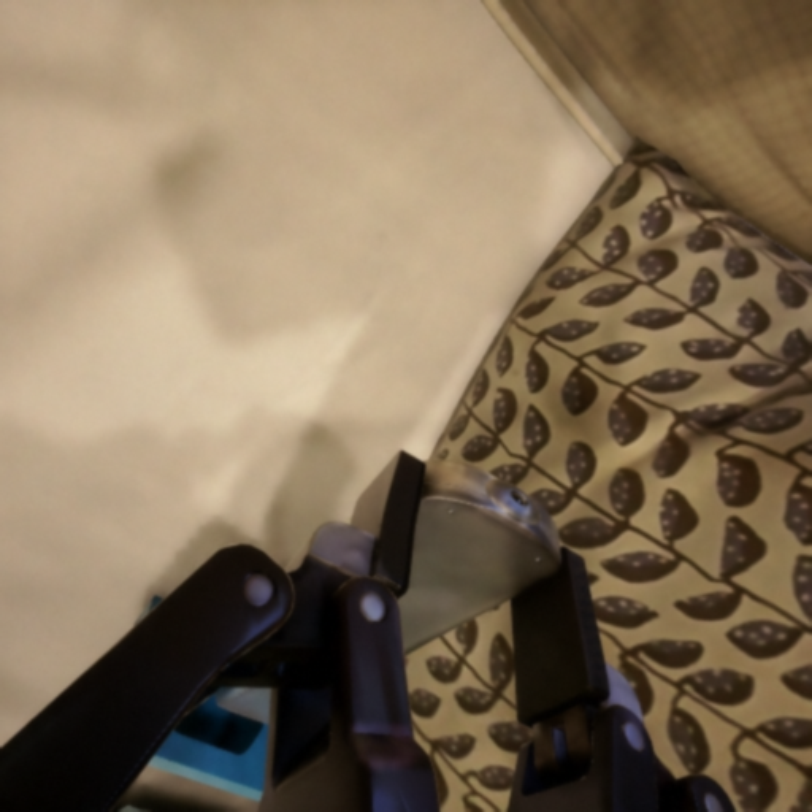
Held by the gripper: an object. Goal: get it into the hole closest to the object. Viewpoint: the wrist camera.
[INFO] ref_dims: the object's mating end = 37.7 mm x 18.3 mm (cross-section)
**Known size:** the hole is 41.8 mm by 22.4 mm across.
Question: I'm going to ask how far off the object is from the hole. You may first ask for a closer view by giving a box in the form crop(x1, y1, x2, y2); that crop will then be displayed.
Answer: crop(110, 600, 320, 810)
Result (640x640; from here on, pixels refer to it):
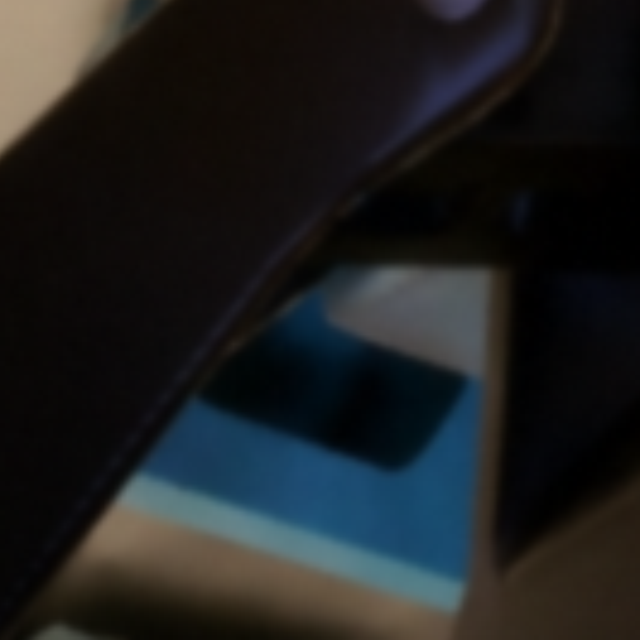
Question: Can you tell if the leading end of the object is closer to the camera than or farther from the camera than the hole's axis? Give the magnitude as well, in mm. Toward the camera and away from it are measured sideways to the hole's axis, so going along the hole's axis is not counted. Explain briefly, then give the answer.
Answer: Leading end at x=408, y=313, hole at x=336, y=343
Gap along the axis ≈ 2.1 mm
Pushed straight in, it lands at x=401, y=313
Its miss has a component of 62.6 px farther from the camera
Scale that way ≈ 6.83 px/mm
Offset = 62.6 / 6.83 = 9.2 mm
So: Farther, 9.2 mm
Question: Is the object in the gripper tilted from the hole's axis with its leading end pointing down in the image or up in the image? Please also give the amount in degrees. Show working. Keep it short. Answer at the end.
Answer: Leading end at x=408, y=313
10 mm back along its center line: x=436, y=292
If it were straight, that would be at x=446, y=310
The difference has a component of 18.3 px up in the image
At about 8.55 px/mm, that's 18.3 / 8.55 = 2.1 mm
Its tail end leans asin(2.1 / 10) = 12° that way, so its leading end points down in the image
So: Down, 12 degrees
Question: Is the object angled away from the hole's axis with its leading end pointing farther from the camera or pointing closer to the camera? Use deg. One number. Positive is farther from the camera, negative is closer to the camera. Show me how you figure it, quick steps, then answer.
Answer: Leading end at x=408, y=313
10 mm back along its center line: x=436, y=292
If it were straight, that would be at x=446, y=310
The difference has a component of 9.5 px closer to the camera
At about 6.72 px/mm, that's 9.5 / 6.72 = 1.4 mm
Its tail end leans asin(1.4 / 10) = 8° that way, so its leading end points farther from the camera
So: 8
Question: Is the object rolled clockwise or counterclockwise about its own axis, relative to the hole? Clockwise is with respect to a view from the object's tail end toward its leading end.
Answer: Clockwise
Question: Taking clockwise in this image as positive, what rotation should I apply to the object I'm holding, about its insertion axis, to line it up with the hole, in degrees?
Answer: -2°
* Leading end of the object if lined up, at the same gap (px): x=343, y=342
